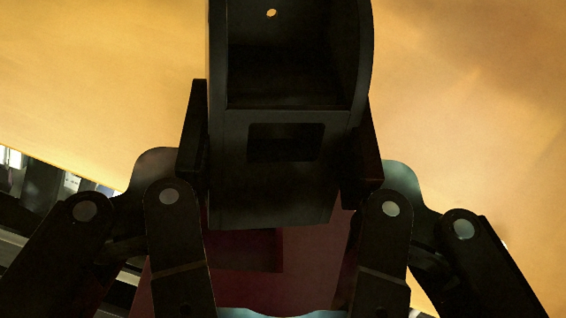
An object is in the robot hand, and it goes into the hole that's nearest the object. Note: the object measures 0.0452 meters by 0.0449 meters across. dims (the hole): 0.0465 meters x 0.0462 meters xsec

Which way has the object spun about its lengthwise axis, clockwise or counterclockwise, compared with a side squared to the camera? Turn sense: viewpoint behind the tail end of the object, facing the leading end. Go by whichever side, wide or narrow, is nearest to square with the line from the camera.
Counterclockwise
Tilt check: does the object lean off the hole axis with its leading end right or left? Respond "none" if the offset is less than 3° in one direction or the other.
none
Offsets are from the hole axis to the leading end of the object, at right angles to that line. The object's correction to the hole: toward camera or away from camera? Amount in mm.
Away from camera, 4.6 mm.
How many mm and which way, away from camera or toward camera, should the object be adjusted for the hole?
4.6 mm away from the camera.
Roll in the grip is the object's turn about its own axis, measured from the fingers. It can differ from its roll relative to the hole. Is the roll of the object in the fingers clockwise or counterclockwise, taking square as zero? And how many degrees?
Counterclockwise, 9°
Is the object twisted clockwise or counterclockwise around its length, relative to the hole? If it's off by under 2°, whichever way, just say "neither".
Counterclockwise
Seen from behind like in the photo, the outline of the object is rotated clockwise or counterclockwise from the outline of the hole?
counterclockwise
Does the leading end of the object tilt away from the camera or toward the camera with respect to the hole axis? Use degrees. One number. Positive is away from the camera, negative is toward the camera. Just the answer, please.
0
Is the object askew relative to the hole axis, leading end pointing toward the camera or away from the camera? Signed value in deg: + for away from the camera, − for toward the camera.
0
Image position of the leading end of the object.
(262, 185)
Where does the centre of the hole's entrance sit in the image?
(234, 227)
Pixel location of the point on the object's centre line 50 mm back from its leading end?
(276, 75)
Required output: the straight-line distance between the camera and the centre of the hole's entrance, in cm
18.6 cm
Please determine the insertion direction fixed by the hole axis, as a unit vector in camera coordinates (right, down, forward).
[-0.14, 0.76, 0.64]
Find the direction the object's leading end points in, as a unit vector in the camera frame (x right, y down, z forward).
[-0.13, 0.76, 0.64]
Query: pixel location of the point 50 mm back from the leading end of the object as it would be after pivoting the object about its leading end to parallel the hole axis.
(278, 75)
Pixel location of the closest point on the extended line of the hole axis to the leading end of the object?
(238, 174)
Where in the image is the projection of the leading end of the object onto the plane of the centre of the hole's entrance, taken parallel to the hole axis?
(254, 236)
